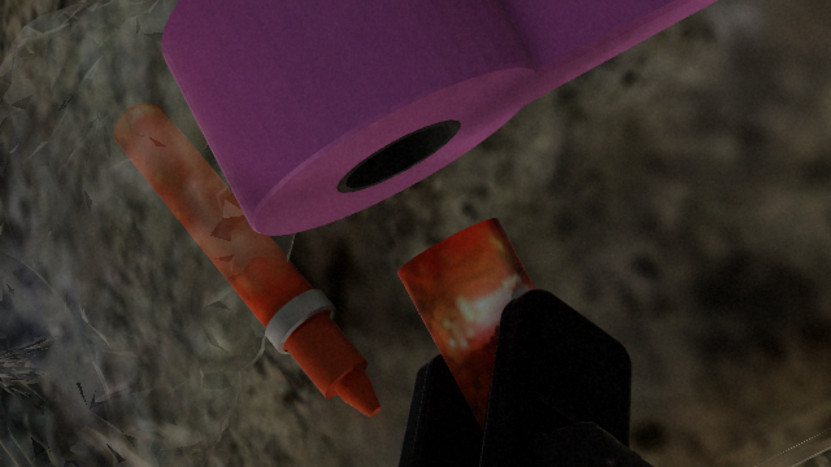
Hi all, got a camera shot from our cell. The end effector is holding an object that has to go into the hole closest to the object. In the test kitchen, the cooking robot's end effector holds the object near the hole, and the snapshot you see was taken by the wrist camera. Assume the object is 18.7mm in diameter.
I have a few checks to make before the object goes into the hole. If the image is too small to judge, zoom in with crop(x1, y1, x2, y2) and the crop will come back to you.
crop(240, 80, 560, 400)
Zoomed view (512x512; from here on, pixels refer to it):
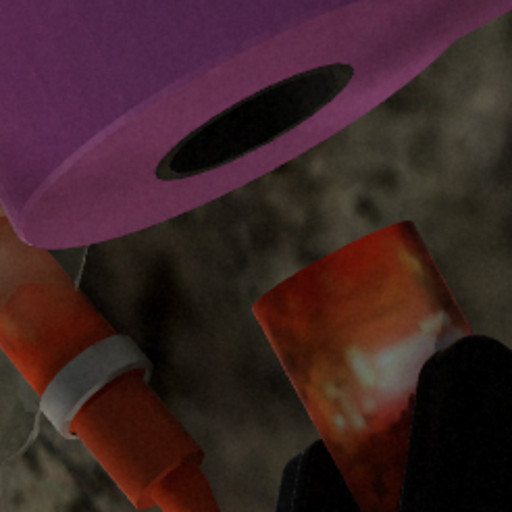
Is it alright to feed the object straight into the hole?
No. Shift the object 2.5 mm toward the camera. Then slide it straight in.
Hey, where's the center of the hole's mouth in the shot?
(255, 123)
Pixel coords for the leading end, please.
(332, 265)
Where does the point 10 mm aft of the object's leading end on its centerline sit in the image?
(379, 351)
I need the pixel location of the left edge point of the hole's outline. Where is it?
(170, 170)
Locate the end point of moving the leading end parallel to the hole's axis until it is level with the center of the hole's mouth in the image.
(257, 128)
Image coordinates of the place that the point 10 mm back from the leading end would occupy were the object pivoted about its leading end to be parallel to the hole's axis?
(379, 351)
